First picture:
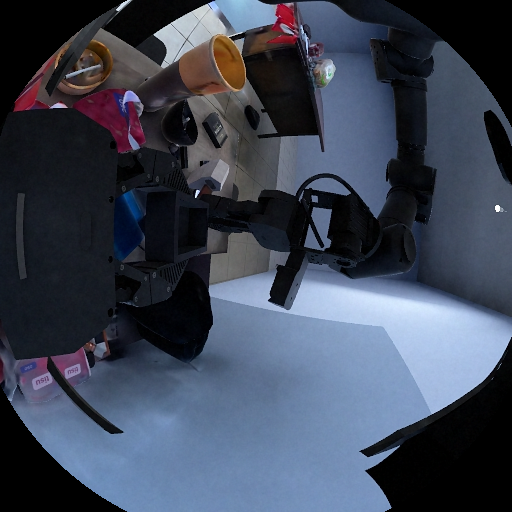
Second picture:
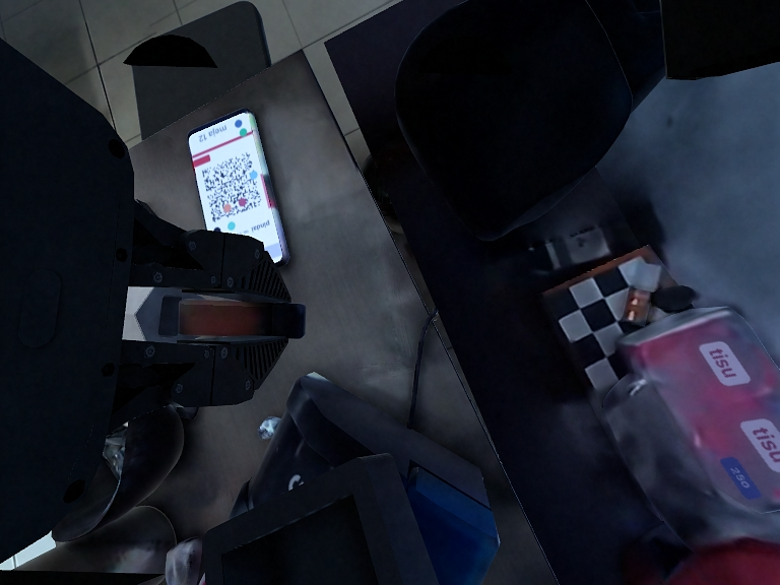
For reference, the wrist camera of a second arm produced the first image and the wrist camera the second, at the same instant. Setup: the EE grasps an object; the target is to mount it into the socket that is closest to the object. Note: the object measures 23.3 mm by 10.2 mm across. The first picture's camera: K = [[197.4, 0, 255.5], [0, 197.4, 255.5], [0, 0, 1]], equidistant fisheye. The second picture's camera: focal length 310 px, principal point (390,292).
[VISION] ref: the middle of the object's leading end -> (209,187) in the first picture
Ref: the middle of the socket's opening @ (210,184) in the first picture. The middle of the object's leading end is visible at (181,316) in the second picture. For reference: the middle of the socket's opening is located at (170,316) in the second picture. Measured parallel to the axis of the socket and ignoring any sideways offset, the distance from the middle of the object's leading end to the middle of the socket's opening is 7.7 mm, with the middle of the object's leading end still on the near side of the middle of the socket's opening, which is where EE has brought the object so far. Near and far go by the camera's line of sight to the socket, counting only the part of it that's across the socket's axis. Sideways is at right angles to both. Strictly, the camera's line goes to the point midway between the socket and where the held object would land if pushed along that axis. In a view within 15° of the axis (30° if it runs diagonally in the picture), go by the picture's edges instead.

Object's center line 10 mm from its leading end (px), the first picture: (206,191)
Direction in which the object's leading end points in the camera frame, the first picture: [0.35, -0.89, 0.28]
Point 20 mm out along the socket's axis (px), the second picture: (197,317)
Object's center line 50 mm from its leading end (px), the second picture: (256,319)
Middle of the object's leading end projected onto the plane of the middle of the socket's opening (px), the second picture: (171,316)
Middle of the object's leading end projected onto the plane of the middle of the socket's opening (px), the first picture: (210,184)
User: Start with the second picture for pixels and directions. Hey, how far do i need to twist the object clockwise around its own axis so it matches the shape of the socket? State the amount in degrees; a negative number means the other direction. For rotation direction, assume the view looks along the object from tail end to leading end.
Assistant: 7
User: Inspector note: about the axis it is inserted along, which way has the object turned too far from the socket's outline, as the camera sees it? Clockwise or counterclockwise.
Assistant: counterclockwise
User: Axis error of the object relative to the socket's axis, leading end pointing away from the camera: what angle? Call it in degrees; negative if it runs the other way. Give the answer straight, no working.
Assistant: -7
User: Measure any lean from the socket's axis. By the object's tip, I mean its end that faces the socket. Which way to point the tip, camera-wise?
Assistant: Away from the camera.
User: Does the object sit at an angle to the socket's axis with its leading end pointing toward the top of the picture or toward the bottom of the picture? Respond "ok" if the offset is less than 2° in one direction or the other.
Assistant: ok
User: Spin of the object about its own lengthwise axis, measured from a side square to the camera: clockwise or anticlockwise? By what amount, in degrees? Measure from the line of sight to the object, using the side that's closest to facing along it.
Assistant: Anticlockwise, 7°
